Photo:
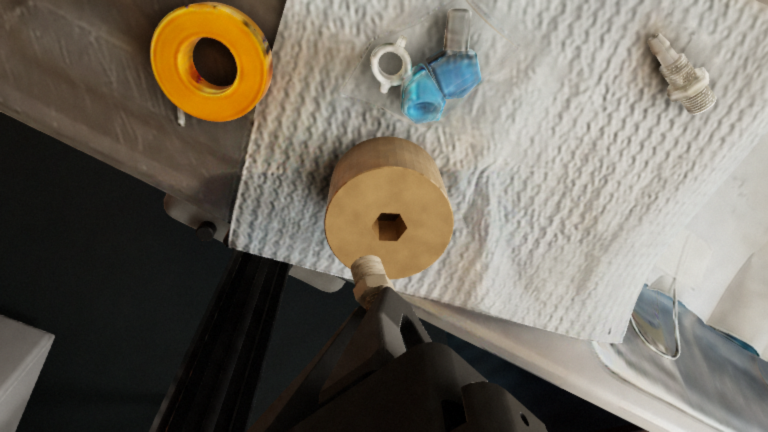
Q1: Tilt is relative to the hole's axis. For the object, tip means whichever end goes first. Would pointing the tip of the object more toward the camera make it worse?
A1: Yes

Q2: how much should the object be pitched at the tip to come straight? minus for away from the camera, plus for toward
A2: -17°

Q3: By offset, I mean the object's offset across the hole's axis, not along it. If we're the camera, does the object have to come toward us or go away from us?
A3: away from us

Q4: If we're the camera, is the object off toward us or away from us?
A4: toward us

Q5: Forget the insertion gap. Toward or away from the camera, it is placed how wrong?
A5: Too much toward the camera

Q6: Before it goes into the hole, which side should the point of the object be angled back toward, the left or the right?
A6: It should be angled back toward the right.

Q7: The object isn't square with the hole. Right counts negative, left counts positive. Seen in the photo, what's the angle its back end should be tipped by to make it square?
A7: 14°

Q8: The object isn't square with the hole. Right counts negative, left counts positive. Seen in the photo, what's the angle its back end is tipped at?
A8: -14°

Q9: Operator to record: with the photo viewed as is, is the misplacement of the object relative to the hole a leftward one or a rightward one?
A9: Leftward
